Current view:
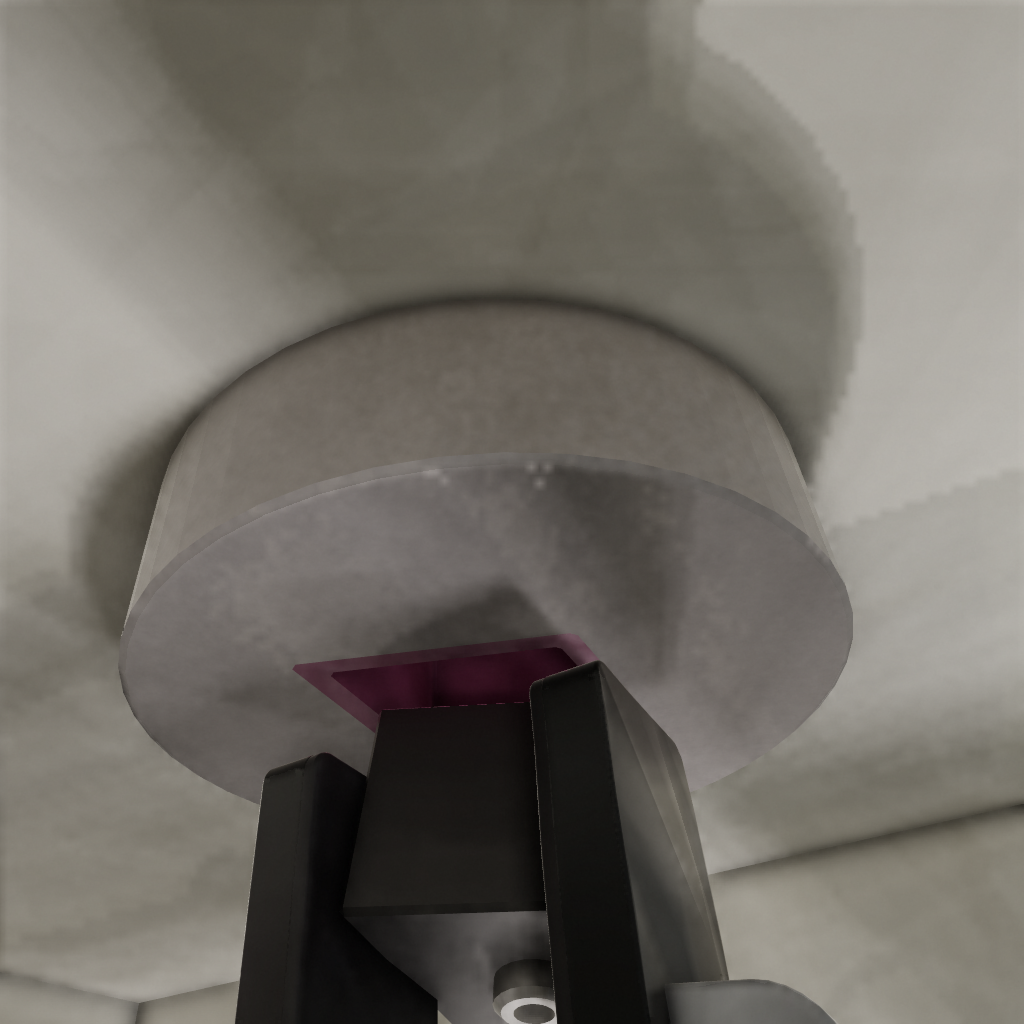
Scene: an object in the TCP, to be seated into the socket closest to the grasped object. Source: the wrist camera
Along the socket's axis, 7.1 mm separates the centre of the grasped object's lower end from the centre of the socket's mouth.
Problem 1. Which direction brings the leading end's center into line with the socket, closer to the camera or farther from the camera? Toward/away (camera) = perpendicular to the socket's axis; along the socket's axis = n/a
closer

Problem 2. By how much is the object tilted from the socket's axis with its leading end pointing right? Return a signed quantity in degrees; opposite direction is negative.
5

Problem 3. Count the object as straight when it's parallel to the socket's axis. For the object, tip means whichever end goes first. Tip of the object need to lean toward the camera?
Yes

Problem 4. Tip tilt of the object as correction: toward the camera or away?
As correction, the tip should be tilted 14° toward the camera.

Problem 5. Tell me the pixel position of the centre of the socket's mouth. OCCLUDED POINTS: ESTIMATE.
[494, 704]

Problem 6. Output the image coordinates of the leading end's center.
[534, 761]

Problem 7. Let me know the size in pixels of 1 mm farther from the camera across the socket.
3.9

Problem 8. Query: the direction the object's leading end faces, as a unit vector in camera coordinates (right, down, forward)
[0.03, -0.58, 0.81]

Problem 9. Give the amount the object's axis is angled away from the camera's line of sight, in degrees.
51°

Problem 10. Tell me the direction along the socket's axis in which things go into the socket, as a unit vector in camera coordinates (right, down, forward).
[-0.07, -0.75, 0.65]

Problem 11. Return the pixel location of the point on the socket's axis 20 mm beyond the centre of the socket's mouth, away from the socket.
[504, 869]

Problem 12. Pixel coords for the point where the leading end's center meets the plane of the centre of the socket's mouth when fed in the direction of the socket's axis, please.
[529, 708]
